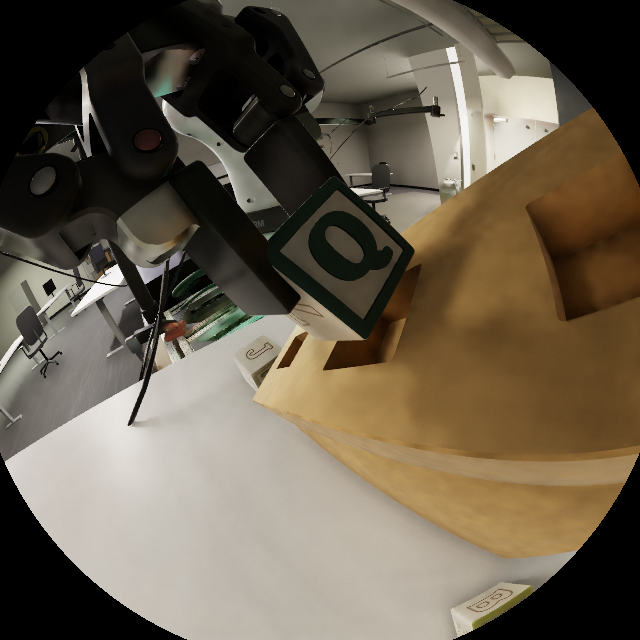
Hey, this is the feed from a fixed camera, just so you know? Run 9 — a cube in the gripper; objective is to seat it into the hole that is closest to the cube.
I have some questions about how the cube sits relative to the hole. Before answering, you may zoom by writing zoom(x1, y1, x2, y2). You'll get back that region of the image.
zoom(230, 160, 500, 430)
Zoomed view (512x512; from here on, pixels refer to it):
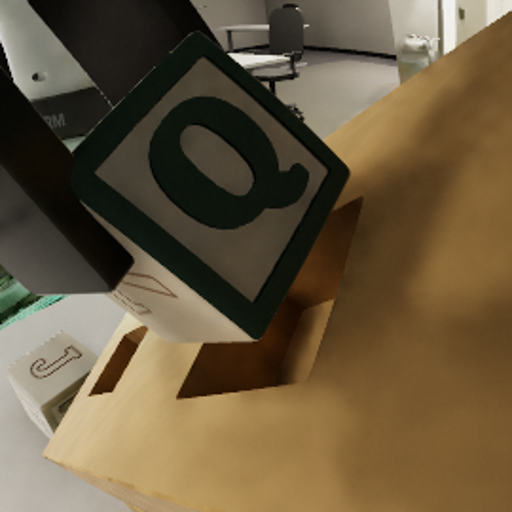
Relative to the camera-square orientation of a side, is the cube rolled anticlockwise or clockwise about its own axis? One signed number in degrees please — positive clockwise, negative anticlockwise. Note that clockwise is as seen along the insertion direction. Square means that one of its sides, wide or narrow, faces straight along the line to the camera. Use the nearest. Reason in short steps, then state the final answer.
Across its leading end, its midline runs from (205, 346) to (296, 198)
Square to the camera, that would run from (192, 337) to (317, 193)
So it's rolled about 28° anticlockwise
So: -28
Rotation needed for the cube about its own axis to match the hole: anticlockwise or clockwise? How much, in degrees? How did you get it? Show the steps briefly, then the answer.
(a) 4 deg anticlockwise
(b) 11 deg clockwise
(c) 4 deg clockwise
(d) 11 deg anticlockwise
Across its leading end, its midline runs from (205, 346) to (296, 198)
Matched to the hole, that would run from (215, 344) to (285, 204)
So it's rolled about 11° clockwise
So: d
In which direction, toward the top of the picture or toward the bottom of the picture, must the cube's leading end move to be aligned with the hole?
Down
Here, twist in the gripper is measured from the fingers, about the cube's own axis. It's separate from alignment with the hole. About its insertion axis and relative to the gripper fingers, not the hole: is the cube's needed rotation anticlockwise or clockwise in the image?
anticlockwise
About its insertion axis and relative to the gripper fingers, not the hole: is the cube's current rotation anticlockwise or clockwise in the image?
clockwise
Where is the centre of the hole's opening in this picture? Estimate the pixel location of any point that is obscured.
(266, 303)
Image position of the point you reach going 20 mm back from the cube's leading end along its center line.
(156, 181)
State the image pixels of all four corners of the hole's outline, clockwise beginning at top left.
(243, 260), (365, 193), (306, 381), (173, 400)
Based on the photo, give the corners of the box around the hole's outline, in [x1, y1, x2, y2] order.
[173, 193, 365, 400]
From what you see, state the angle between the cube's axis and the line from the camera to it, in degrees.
71
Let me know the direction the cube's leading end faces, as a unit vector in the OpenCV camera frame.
[0.77, 0.60, 0.23]
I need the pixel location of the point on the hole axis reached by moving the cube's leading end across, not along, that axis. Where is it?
(242, 282)
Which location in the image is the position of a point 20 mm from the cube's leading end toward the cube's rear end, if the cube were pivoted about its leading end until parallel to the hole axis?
(154, 184)
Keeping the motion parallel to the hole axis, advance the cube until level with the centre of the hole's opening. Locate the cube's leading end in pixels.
(280, 286)
